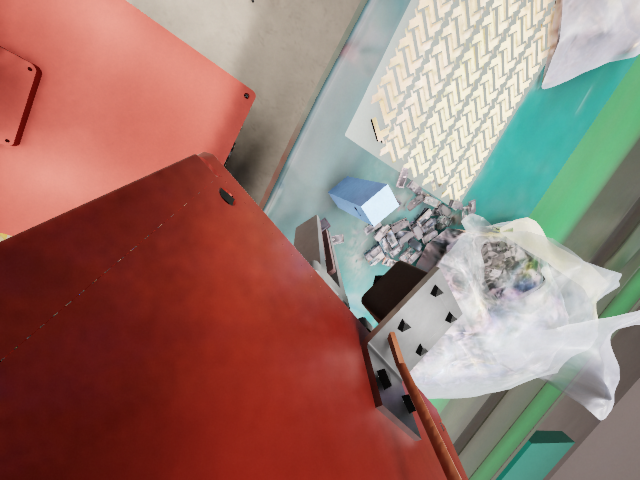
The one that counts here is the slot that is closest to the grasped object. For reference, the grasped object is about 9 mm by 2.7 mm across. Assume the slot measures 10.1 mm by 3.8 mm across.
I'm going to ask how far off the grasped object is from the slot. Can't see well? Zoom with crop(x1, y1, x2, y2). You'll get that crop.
crop(280, 170, 380, 270)
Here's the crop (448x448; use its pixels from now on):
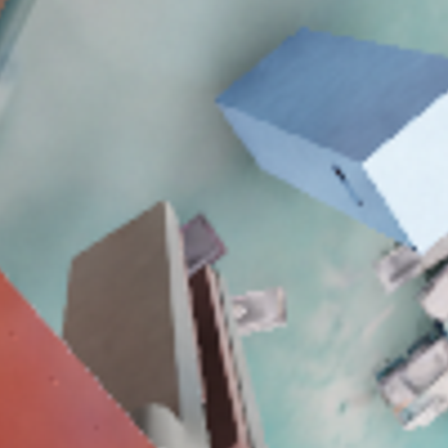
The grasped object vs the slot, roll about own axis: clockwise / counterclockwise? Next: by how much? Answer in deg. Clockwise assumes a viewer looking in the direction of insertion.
Can't tell exactly from this view: somewhere between 44° clockwise and 2° clockwise. I'd look again from closer, or from another side.
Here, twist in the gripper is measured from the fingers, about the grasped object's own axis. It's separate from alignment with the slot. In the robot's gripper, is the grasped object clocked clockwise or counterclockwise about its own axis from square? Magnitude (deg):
Unclear from this view: probably between 41° clockwise and 1° counterclockwise. A closer look or another angle would help.
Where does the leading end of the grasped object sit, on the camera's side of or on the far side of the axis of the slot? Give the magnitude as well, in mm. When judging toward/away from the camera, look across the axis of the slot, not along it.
Can't tell exactly from this view: probably between 11.0 mm to the camera's side and 4.0 mm to the far side. A closer look or another angle would help.
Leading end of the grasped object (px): (215, 231)
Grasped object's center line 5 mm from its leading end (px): (193, 249)
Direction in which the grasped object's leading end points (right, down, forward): [0.78, -0.62, 0.00]
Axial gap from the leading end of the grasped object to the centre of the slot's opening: 23.9 mm
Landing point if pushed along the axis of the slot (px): (318, 146)
